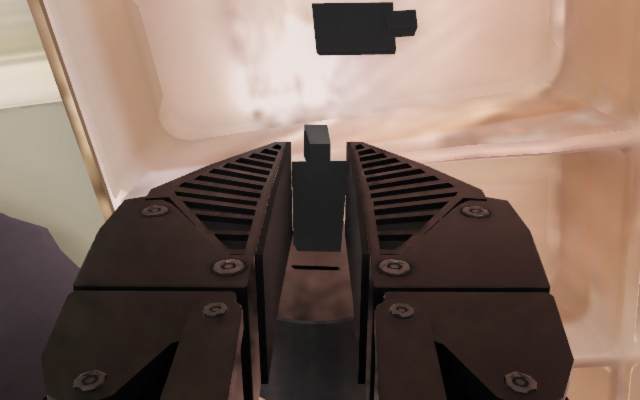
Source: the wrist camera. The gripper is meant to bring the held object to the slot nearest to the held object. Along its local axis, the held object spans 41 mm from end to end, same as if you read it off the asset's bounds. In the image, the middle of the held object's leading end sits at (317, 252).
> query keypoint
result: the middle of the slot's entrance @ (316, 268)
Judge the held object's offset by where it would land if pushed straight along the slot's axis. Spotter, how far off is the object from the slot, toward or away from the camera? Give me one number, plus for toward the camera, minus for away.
+1.6 mm
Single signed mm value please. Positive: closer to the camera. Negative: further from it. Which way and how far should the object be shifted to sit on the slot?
-1.6
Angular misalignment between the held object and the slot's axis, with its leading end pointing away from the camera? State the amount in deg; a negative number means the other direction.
13.4
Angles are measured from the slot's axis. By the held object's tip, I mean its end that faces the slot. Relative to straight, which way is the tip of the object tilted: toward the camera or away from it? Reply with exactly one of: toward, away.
away
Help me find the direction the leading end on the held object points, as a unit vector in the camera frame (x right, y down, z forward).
[-0.01, 0.80, 0.60]
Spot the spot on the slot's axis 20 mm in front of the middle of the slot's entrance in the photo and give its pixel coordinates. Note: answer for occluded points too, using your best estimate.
(315, 207)
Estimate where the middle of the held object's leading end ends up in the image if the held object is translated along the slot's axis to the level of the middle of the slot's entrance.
(317, 270)
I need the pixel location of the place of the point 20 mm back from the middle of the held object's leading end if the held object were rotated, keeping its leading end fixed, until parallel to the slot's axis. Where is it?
(317, 188)
